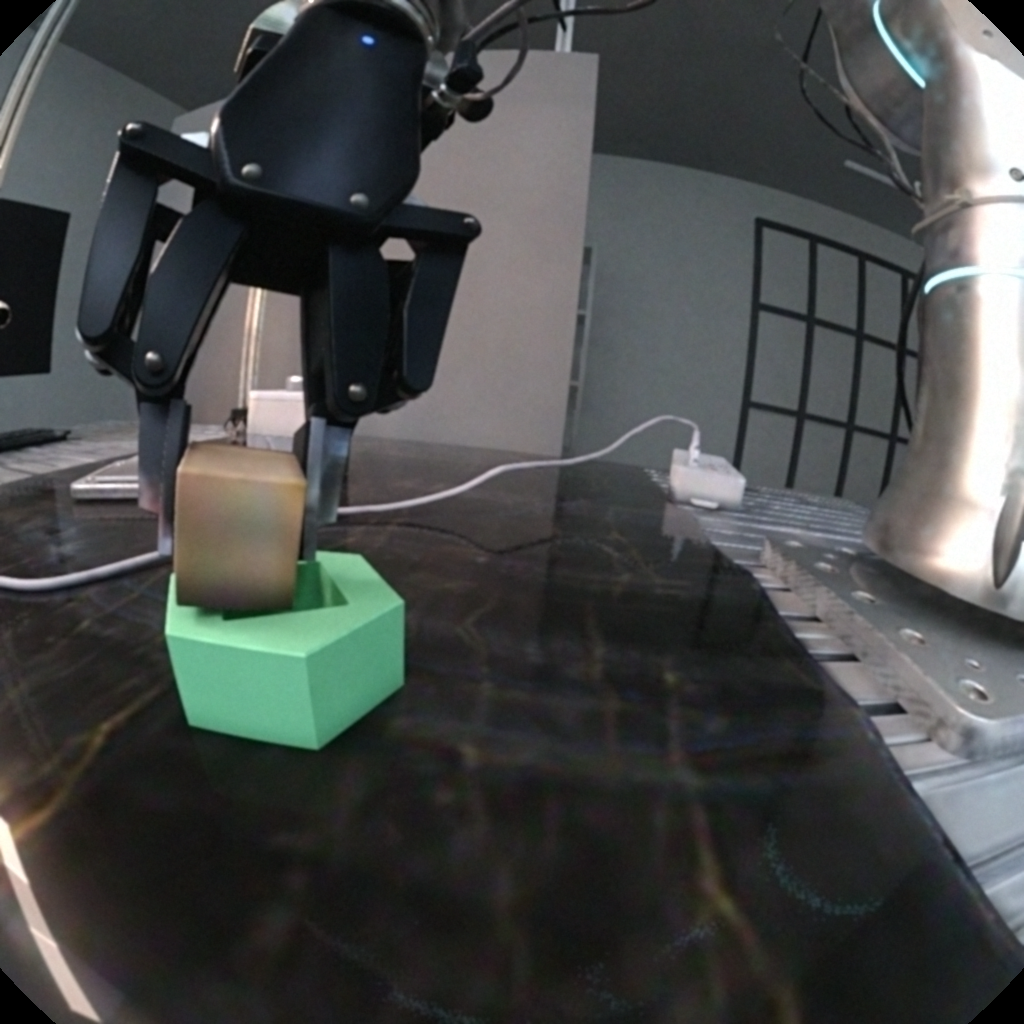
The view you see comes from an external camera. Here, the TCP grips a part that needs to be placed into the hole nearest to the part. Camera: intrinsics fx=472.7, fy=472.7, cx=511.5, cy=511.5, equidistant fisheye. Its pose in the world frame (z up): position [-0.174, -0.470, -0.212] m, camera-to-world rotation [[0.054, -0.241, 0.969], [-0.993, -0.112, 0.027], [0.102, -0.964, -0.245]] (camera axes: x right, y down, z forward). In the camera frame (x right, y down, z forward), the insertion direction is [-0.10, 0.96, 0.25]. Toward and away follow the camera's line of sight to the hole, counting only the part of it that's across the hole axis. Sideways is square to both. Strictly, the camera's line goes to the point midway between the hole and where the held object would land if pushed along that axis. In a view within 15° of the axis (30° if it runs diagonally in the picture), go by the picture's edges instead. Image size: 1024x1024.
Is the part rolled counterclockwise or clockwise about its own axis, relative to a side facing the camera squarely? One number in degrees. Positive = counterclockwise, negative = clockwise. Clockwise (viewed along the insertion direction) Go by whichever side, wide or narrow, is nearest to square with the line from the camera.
2
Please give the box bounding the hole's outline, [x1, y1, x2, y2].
[216, 560, 350, 621]
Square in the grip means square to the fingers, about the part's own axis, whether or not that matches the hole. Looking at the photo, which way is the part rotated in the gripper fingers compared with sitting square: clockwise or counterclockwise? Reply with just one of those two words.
clockwise
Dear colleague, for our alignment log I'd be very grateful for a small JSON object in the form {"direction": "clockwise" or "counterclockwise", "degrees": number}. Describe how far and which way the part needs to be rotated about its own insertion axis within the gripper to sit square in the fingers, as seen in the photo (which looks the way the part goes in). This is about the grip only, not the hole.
{"direction": "counterclockwise", "degrees": 3}
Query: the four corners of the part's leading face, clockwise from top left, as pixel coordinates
(183, 554), (281, 560), (293, 612), (175, 607)
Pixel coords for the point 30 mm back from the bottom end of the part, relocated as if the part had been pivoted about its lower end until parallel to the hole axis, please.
(226, 471)
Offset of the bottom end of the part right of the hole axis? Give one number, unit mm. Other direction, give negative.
-12.4
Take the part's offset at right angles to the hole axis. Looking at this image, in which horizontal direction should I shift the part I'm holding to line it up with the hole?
To the right.
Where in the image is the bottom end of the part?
(233, 581)
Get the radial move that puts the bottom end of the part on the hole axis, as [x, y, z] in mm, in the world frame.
[8.2, -9.4, 0.0]
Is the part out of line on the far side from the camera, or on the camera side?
On the camera side, 1.4 mm.
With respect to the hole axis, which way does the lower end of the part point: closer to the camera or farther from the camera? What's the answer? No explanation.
Farther
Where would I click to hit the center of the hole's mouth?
(277, 587)
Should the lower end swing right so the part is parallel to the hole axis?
Yes
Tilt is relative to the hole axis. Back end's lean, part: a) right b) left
a
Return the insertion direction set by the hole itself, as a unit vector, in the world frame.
[0.00, 0.00, -1.00]
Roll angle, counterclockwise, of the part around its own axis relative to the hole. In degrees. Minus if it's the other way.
-3
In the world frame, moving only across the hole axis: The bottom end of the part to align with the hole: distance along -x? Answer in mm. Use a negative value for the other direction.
-8.2
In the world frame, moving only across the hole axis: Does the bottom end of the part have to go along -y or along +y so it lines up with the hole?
-y
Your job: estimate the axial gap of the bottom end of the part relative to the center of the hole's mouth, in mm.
3.3 mm
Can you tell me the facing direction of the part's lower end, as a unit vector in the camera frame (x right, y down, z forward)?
[-0.26, 0.93, 0.25]
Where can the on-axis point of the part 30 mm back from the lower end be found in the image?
(241, 474)
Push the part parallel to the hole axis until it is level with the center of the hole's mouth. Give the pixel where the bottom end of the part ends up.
(234, 592)
